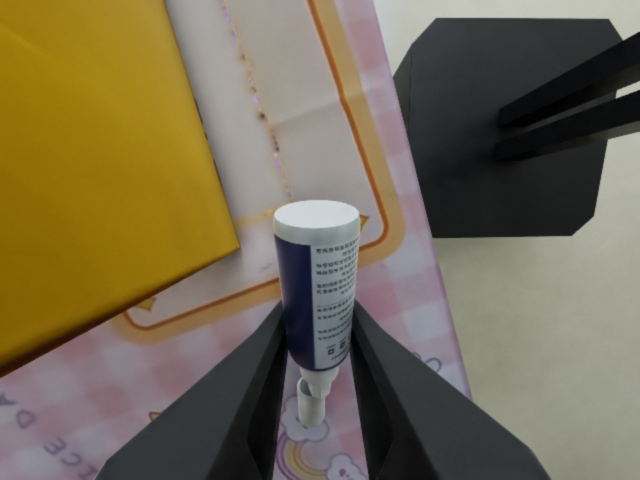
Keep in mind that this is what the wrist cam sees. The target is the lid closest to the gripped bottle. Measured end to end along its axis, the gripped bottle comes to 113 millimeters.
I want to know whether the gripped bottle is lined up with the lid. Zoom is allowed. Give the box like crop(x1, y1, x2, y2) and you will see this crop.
crop(240, 280, 400, 440)
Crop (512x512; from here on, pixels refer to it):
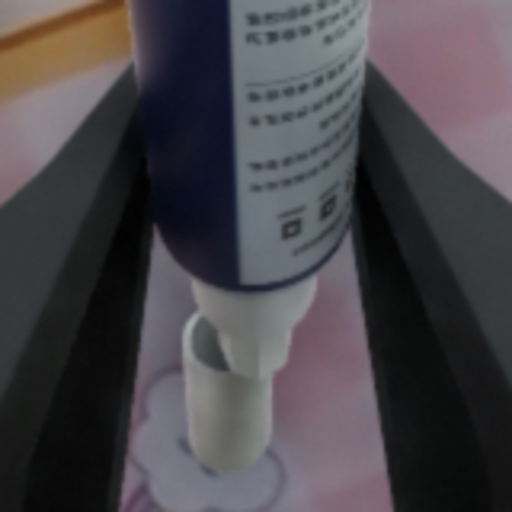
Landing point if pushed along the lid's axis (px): (256, 362)
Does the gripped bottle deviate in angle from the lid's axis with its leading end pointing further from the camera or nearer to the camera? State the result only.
Further
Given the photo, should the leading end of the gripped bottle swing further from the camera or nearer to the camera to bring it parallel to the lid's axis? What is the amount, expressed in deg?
18.8 degrees nearer
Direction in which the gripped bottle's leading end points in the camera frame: [0.01, 0.89, 0.46]
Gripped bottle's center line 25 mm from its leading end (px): (254, 259)
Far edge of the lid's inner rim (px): (228, 305)
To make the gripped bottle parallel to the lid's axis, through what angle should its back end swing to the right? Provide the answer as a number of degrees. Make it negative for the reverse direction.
0.7
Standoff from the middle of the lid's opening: 5 mm
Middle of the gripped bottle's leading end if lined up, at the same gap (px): (227, 314)
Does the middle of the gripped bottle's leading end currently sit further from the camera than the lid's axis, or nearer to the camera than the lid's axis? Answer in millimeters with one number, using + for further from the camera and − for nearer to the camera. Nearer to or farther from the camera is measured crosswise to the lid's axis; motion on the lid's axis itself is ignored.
-6
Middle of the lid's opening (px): (228, 336)
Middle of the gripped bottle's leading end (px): (255, 339)
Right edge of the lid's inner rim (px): (266, 334)
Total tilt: 18.9 degrees
